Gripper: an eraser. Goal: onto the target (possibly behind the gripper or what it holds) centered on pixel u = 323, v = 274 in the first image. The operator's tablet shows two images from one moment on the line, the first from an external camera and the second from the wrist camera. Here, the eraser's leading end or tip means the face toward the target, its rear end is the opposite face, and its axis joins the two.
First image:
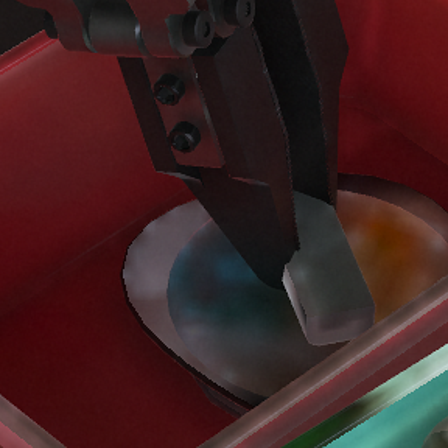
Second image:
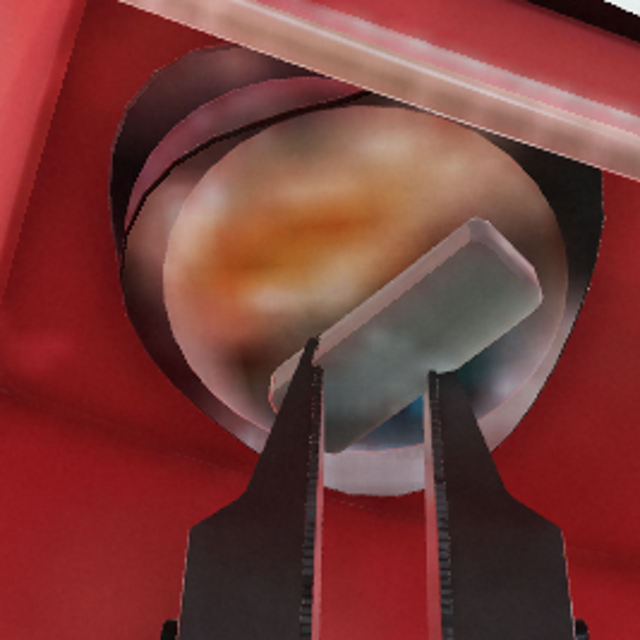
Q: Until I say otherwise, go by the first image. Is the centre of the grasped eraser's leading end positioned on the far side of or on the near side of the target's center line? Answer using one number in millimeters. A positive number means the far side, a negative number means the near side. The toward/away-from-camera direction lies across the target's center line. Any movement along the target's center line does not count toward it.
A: -5.7
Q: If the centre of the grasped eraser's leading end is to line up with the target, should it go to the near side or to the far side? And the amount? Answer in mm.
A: 5.7 mm to the far side
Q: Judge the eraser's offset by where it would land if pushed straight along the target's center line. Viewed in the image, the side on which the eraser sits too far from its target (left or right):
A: Left
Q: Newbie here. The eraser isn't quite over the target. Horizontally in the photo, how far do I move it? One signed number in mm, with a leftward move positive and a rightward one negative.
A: -1.9 mm
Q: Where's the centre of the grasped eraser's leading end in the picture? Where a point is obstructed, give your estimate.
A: [313, 276]
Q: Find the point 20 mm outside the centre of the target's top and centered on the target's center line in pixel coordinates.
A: [327, 194]
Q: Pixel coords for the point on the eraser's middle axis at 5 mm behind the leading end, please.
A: [314, 256]
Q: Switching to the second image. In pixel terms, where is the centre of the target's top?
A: [354, 305]
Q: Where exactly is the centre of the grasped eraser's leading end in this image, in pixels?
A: [401, 322]
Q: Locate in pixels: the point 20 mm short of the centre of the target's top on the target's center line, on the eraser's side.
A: [354, 392]
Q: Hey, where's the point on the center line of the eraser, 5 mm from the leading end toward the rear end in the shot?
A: [403, 342]
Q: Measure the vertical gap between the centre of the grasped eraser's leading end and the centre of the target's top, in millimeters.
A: 5.1
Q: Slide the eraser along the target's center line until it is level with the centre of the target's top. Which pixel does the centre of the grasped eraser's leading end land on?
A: [399, 302]
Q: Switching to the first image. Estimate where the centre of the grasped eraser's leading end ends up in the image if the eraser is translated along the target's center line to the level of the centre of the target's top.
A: [312, 296]
